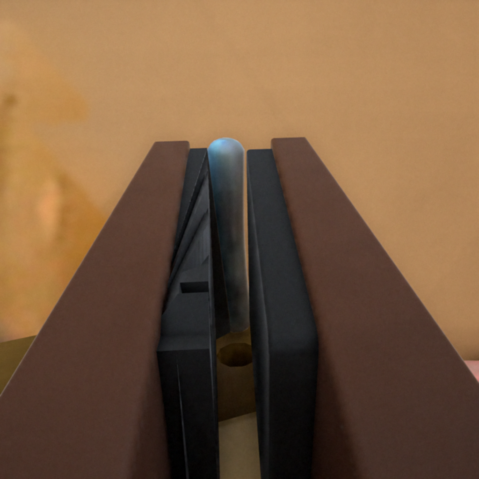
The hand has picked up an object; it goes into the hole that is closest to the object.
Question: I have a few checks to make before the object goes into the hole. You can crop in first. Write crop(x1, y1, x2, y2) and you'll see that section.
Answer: crop(90, 100, 370, 380)
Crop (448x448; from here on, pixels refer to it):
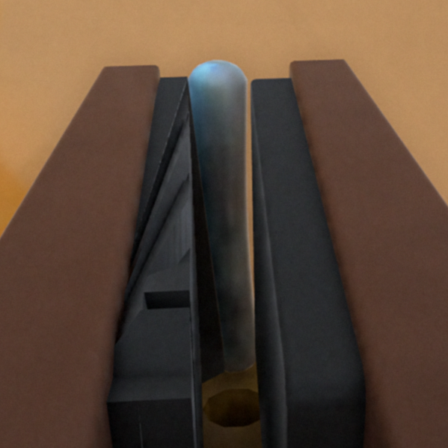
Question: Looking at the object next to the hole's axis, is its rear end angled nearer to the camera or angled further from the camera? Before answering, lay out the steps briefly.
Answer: If it were straight, the object would be seen about 55° from end-on
It's seen about 50° from end-on
Its rear end leans 55 - 50 = 5° nearer to the camera, so its leading end points further from the camera
Final answer: Nearer
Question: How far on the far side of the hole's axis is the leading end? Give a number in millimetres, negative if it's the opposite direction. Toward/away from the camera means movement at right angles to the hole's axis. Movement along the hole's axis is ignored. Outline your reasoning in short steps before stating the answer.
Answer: Leading end at [235, 364], hole at [236, 407]
Gap along the axis ≈ 1.1 mm
Pushed straight in, it lands at [236, 373]
Its miss has a component of 33.3 px further from the camera
Scale that way ≈ 6.5 px/mm
Offset = 33.3 / 6.5 = 5.1 mm
Final answer: 5.1
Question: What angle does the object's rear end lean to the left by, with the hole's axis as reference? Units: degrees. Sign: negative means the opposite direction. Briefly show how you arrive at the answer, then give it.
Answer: Leading end at [235, 364]
30 mm back along its center line: [216, 65]
If it were straight, that would be at [223, 57]
The difference has a component of 7.6 px to the left
At about 12.55 px/mm, that's 7.6 / 12.55 = 0.6 mm
Its rear end leans asin(0.6 / 30) = 1° that way, so its leading end points to the right
Final answer: 1
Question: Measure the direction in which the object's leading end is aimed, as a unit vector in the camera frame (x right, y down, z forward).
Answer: [0.05, 0.86, 0.50]
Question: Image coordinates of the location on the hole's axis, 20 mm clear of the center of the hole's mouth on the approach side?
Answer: [228, 208]
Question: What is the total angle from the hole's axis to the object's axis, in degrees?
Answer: 5°
